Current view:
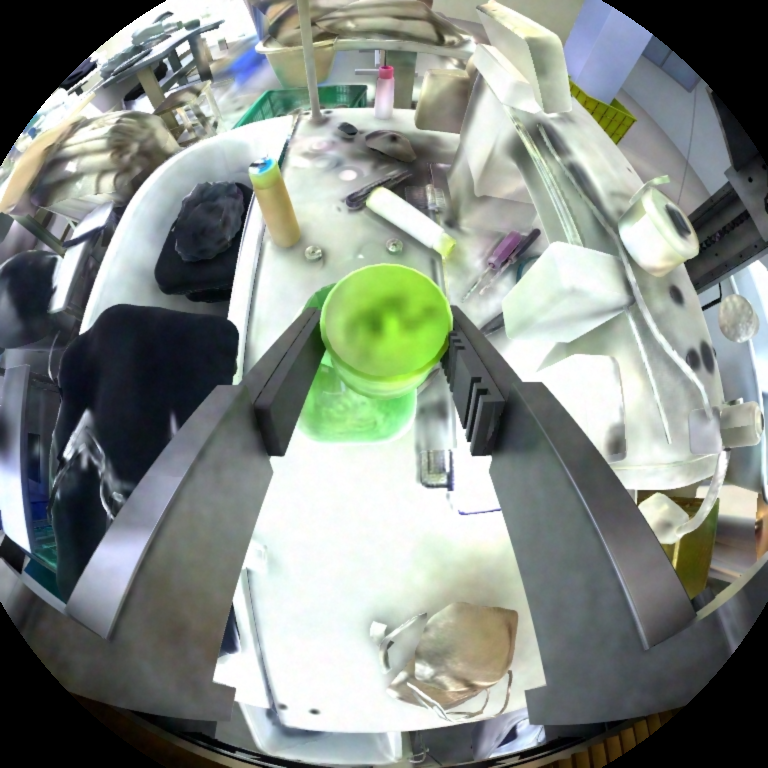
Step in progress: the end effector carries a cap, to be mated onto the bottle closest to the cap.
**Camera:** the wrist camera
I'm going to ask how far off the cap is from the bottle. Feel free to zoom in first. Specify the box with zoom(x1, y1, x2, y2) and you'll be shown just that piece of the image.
zoom(230, 210, 480, 460)
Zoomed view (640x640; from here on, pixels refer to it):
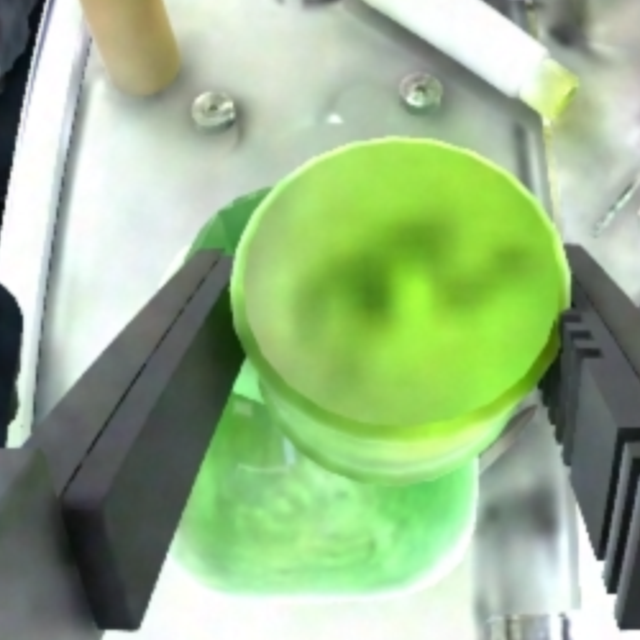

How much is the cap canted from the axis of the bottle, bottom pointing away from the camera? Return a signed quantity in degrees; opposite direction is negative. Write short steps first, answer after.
Bottom at (390, 352)
30 mm back along its center line: (384, 268)
If it were straight, that would be at (403, 260)
The difference has a component of 5.8 px closer to the camera
At about 8.99 px/mm, that's 5.8 / 8.99 = 0.6 mm
Its tail end leans asin(0.6 / 30) = 1° that way, so its bottom points farther from the camera
Final answer: 1

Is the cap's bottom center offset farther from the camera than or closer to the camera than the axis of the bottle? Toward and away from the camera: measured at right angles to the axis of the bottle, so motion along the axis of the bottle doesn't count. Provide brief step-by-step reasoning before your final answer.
Bottom at (390, 352), bottle at (280, 267)
Gap along the axis ≈ 3.9 mm
Pushed straight on, it lands at (388, 361)
Its miss has a component of 102.1 px closer to the camera
Scale that way ≈ 6.42 px/mm
Offset = 102.1 / 6.42 = 15.9 mm
Final answer: Closer

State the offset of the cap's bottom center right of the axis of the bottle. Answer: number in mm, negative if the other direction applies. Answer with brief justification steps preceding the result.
Bottom at (390, 352), bottle at (280, 267)
Gap along the axis ≈ 3.9 mm
Pushed straight on, it lands at (388, 361)
Its miss has a component of 101.9 px right
Scale that way ≈ 6.91 px/mm
Offset = 101.9 / 6.91 = 14.7 mm
Final answer: 14.7

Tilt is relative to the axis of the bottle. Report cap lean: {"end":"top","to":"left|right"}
{"end":"top","to":"left"}

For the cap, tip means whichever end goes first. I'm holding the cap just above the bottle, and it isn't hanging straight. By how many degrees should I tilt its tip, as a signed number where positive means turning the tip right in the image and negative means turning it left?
-4°
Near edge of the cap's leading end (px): (402, 487)
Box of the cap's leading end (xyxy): [257, 232, 523, 487]
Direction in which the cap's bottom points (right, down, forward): [0.02, 0.17, 0.99]
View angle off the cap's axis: 17 degrees
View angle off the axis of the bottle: 25 degrees
